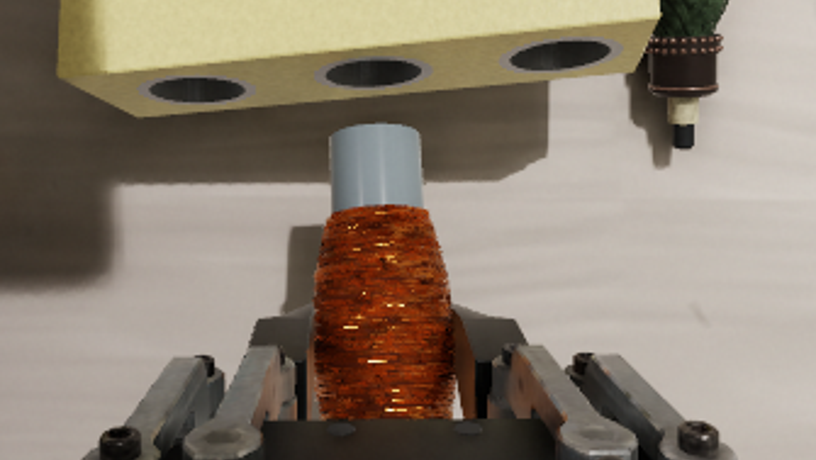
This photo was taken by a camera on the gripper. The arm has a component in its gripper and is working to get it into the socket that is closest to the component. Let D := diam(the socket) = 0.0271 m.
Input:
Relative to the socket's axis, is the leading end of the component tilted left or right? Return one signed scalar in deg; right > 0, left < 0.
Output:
0
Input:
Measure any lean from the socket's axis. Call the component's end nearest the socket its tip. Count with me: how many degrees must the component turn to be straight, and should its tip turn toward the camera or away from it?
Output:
5 degrees, toward the camera.
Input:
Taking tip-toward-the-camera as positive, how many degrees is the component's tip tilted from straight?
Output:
-5 degrees
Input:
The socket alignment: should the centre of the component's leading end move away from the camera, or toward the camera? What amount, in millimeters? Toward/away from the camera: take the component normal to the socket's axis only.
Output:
Hard to tell from this view: probably between 8.0 mm toward and 3.0 mm away. A closer look or another angle would help.
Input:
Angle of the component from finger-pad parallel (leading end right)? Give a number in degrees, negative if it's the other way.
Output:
-2
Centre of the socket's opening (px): [373, 74]
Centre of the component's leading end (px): [374, 137]
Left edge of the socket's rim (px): [325, 76]
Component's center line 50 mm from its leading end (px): [382, 324]
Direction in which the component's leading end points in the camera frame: [-0.05, -0.94, 0.33]
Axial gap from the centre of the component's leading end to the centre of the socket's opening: 18.2 mm
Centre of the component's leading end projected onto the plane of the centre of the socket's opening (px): [371, 74]
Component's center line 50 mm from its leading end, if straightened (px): [384, 324]
